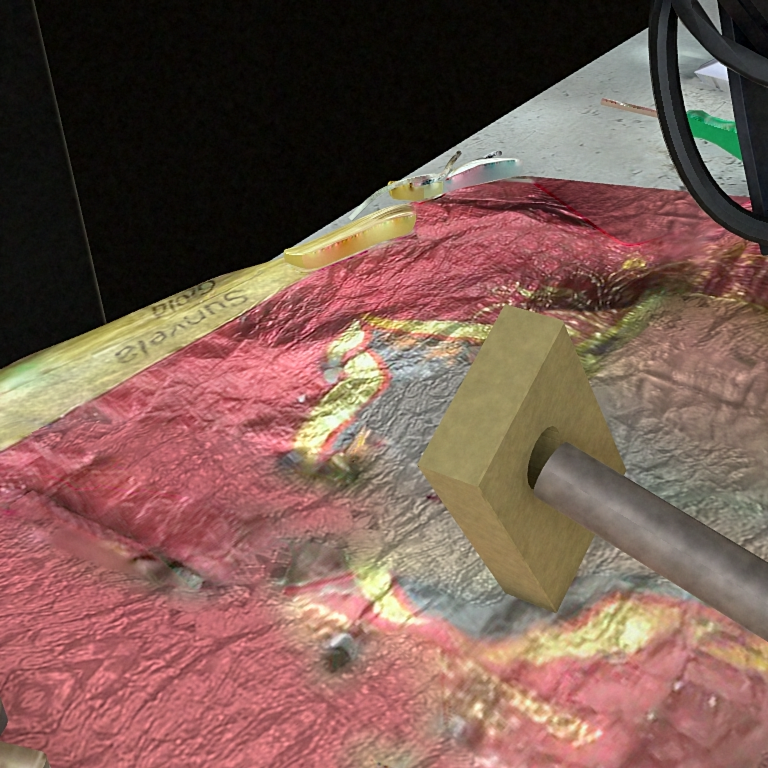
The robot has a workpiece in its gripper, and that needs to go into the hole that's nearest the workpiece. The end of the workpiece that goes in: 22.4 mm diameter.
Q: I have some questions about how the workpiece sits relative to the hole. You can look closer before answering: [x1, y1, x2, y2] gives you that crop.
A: [390, 330, 730, 670]
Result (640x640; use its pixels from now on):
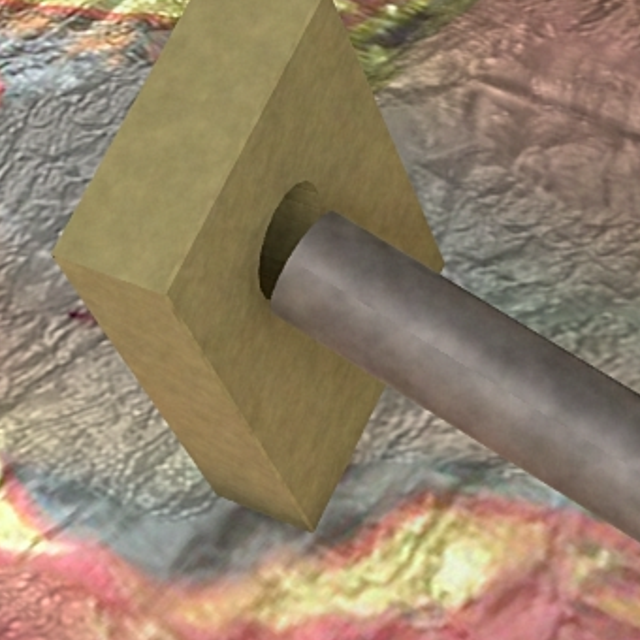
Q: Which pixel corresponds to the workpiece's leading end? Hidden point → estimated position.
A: [304, 262]
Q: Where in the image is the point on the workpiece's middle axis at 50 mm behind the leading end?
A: [538, 405]
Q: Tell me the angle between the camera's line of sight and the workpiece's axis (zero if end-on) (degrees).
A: 76°
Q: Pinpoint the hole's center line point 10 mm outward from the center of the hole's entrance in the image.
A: [337, 256]
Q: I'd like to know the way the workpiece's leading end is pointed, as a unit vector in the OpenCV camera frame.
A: [-0.79, -0.49, 0.37]
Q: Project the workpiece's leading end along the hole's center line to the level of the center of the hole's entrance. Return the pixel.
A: [276, 253]
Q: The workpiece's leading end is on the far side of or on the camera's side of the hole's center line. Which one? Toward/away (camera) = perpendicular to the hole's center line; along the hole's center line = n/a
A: camera's side
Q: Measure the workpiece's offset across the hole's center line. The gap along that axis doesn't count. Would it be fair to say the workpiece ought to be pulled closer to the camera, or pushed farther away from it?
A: pushed
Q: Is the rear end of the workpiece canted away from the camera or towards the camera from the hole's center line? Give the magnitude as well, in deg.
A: away, 8°
